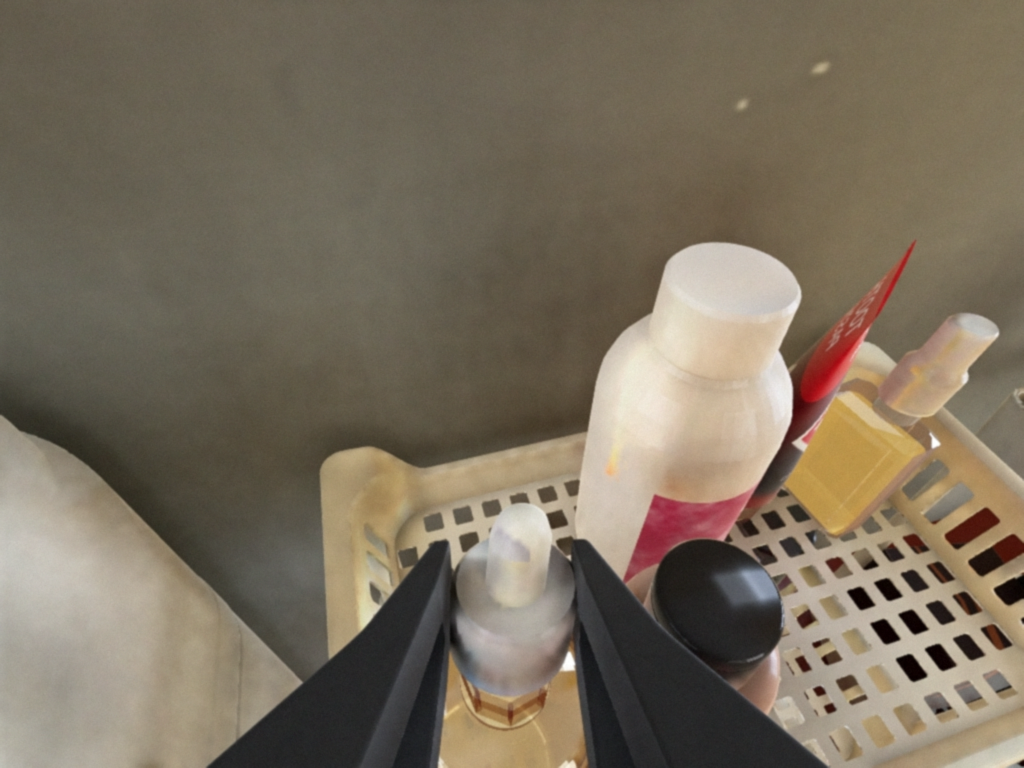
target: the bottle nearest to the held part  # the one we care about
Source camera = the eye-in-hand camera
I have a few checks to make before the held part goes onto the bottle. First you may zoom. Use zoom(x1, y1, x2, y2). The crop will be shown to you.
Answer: zoom(320, 428, 660, 768)
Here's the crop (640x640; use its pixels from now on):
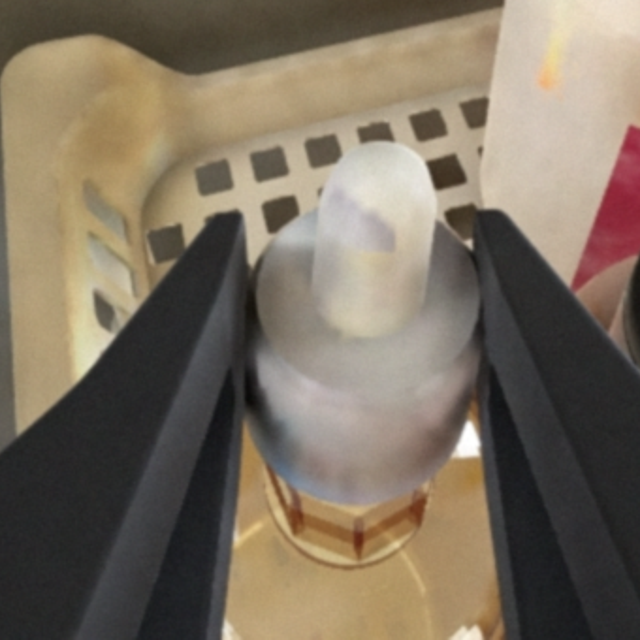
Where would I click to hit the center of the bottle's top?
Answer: (351, 426)
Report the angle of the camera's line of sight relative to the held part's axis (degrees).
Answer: 30°
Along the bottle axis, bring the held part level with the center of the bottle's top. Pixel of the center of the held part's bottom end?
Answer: (356, 395)
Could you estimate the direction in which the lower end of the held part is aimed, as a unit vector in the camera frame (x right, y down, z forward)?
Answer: [0.00, 0.82, 0.57]
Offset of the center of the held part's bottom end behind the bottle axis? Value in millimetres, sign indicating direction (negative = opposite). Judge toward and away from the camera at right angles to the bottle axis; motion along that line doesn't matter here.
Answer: 3
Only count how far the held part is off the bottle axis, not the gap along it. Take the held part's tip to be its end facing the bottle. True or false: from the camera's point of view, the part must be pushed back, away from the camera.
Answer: False
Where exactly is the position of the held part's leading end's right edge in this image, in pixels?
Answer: (471, 385)
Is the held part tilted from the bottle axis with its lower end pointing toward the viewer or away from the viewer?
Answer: toward
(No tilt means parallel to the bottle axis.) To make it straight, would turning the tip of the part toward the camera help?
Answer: No
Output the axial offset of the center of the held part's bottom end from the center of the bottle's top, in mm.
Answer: 3 mm
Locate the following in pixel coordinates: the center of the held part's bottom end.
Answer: (356, 385)
